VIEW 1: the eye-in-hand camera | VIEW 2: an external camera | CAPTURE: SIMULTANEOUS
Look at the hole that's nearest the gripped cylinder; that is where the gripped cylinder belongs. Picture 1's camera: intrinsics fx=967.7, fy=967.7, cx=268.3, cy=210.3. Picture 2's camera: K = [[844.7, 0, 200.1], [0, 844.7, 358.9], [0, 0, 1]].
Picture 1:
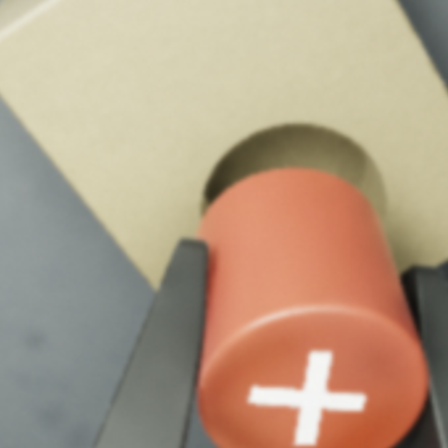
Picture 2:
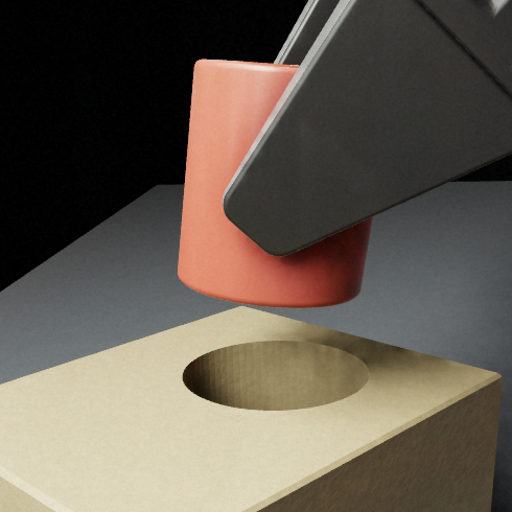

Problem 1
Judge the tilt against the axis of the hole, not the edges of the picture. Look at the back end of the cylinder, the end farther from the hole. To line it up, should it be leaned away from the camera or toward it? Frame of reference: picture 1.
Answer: Toward it

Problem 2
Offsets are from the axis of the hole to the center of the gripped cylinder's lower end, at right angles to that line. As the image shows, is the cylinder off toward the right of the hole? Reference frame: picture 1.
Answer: No

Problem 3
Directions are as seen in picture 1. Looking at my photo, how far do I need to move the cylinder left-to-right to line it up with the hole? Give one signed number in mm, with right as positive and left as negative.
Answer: +2.3 mm

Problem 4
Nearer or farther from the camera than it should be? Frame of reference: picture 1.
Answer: nearer

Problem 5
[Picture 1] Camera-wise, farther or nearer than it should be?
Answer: Nearer

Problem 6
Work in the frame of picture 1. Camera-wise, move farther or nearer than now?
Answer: Farther
